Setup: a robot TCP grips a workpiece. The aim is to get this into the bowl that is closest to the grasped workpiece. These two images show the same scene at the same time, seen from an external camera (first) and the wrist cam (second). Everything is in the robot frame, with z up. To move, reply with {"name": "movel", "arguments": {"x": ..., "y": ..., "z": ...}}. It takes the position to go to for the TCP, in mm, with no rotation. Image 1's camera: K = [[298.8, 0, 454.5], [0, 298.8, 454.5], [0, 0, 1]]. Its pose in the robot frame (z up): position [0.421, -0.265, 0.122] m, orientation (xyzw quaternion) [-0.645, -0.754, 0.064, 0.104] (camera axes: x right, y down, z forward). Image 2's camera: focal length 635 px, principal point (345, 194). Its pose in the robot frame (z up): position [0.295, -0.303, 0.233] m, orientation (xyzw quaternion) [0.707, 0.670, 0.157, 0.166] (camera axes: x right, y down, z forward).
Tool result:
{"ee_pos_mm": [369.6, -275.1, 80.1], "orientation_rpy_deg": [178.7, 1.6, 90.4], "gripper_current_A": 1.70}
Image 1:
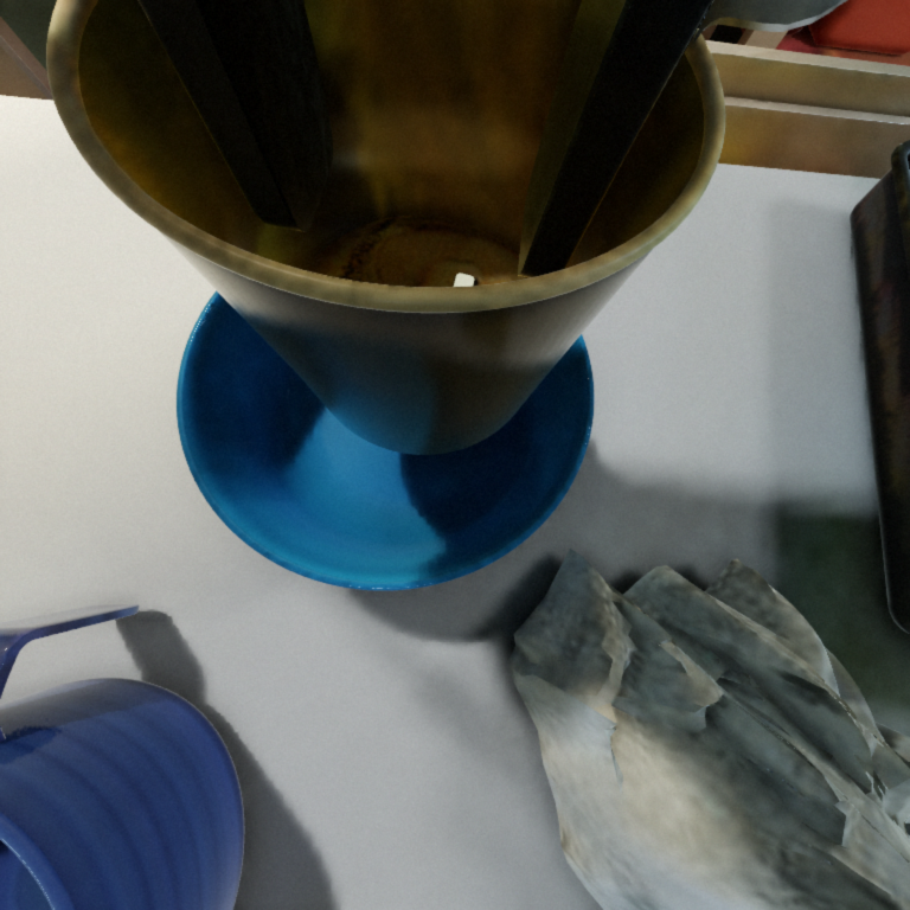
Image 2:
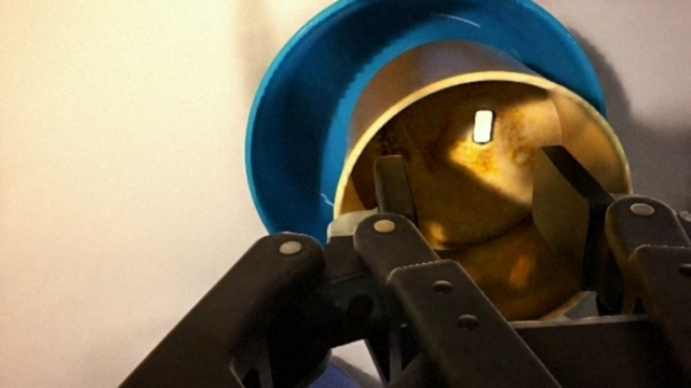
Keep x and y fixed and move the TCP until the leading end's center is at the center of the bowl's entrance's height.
{"name": "movel", "arguments": {"x": 369.6, "y": -275.1, "z": 78.0}}

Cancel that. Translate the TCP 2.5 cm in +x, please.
{"name": "movel", "arguments": {"x": 394.6, "y": -275.1, "z": 80.1}}
